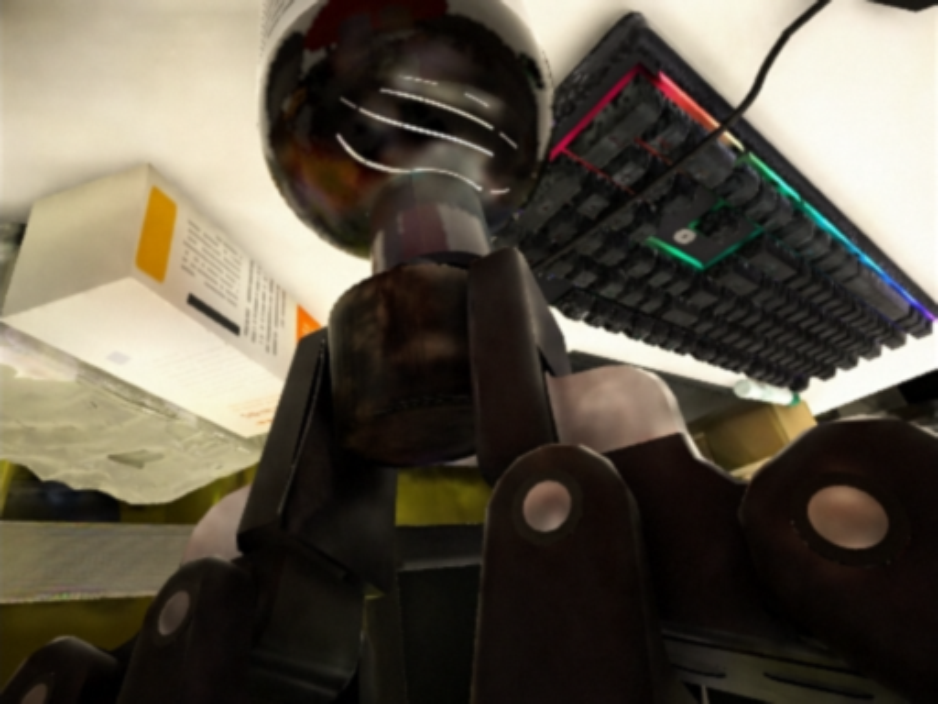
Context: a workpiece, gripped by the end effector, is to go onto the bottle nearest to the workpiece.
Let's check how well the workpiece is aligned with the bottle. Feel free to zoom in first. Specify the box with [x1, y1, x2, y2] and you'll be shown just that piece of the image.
[180, 210, 530, 560]
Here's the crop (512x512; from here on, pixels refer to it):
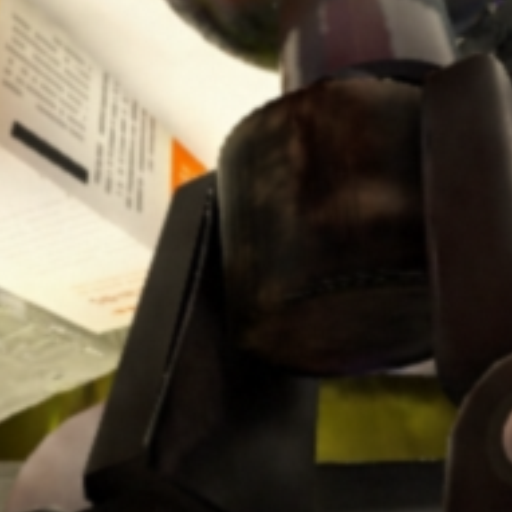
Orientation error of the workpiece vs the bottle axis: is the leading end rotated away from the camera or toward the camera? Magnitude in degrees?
away, 1 degree
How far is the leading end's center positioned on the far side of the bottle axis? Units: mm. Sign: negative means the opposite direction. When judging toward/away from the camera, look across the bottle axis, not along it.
-3
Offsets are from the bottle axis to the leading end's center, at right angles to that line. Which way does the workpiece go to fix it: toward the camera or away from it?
Away from the camera, 3 mm.
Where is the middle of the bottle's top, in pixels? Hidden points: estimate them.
(379, 122)
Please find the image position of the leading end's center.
(345, 157)
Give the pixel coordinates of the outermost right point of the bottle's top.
(475, 107)
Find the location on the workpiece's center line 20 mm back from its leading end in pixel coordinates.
(370, 332)
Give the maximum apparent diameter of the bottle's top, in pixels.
193 px
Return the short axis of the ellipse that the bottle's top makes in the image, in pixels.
112 px
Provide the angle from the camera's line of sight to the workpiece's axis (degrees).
57 degrees
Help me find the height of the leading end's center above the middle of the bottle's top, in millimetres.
6 mm
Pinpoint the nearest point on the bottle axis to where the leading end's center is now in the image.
(387, 165)
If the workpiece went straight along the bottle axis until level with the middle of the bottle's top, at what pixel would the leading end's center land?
(338, 113)
